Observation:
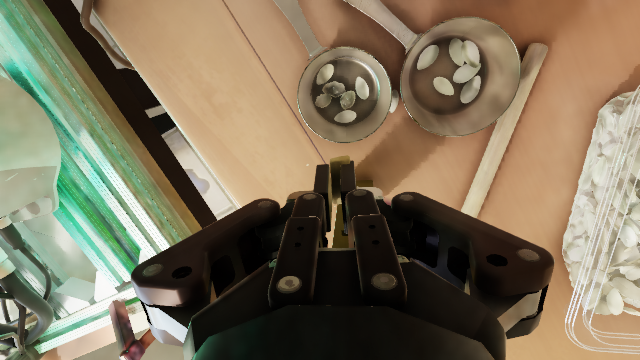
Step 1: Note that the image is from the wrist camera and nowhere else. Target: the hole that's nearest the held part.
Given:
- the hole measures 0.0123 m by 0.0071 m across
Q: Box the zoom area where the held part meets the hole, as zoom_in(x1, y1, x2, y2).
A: zoom_in(270, 130, 400, 260)
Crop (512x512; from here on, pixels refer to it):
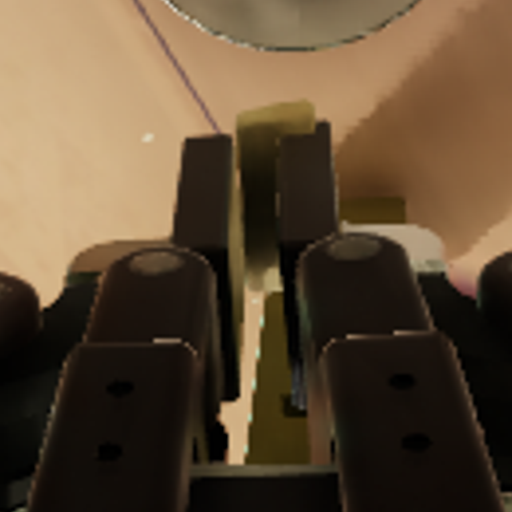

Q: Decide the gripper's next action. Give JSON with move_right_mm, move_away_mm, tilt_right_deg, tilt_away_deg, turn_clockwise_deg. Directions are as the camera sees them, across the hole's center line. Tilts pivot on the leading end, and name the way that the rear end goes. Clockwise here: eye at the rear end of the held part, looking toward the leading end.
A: {"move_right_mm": 4.7, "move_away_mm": 0.1, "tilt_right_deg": -2, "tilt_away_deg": 5, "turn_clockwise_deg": 2}

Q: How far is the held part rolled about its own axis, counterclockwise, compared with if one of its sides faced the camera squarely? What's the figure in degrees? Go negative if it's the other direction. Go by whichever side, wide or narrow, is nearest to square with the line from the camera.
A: -1.2

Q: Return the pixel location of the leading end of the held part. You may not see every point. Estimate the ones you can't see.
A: (280, 289)

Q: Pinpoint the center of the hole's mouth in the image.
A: (322, 405)

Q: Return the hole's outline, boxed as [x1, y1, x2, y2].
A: [280, 392, 365, 417]

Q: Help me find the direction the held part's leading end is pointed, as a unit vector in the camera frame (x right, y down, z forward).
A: [0.06, 0.91, 0.41]

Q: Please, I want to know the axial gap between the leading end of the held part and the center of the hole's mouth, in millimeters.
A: 18.6 mm

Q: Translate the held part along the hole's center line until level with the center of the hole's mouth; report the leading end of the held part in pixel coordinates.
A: (289, 408)

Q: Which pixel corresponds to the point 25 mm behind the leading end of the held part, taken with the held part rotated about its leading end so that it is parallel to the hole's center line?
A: (267, 117)

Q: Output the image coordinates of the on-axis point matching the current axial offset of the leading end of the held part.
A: (314, 287)
